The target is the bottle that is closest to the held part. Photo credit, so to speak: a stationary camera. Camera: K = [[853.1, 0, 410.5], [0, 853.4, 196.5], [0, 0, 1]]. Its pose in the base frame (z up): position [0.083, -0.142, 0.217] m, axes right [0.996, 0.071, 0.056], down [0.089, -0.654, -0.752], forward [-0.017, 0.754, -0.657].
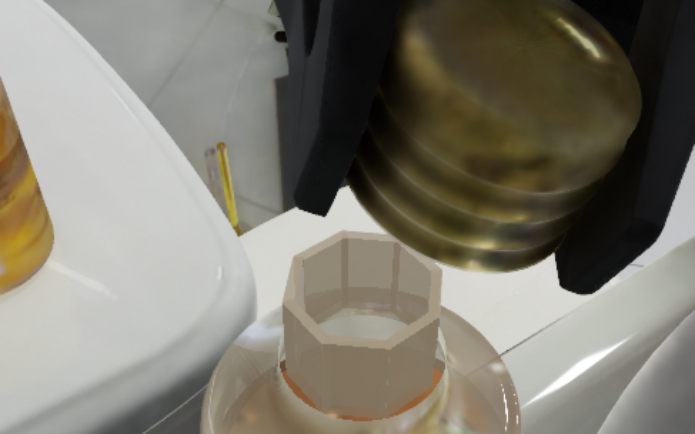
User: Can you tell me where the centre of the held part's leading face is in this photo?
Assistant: [459, 173]
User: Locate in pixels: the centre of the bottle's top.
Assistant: [364, 285]
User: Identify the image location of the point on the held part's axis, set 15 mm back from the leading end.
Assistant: [514, 69]
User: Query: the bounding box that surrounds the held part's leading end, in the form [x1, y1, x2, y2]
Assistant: [341, 88, 570, 273]
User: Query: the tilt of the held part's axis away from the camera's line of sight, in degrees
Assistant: 48°
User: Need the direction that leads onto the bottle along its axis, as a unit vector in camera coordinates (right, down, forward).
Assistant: [-0.06, 0.75, 0.66]
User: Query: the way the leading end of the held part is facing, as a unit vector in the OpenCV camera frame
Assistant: [-0.31, 0.64, 0.71]
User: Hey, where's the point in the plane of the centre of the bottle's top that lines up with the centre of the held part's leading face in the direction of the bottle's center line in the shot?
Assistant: [443, 308]
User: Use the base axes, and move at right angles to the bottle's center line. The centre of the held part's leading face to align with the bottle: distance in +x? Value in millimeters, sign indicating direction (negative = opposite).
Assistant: -10
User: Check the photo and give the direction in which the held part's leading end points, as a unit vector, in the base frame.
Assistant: [-0.26, 0.10, -0.96]
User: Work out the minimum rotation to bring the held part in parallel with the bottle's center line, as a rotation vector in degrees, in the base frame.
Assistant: [-6, -15, 0]
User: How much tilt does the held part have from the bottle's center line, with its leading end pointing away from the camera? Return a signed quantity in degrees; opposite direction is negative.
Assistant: 6
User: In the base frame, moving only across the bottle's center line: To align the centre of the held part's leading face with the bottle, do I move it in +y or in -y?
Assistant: +y
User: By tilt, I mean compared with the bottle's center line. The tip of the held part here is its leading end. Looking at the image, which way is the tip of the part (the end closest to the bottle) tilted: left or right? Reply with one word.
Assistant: left
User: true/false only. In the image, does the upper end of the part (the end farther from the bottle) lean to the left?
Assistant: false
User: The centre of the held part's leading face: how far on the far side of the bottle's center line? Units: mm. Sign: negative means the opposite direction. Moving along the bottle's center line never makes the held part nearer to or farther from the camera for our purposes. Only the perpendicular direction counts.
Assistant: -3
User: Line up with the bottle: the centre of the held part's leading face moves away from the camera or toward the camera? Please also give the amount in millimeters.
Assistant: away, 3 mm
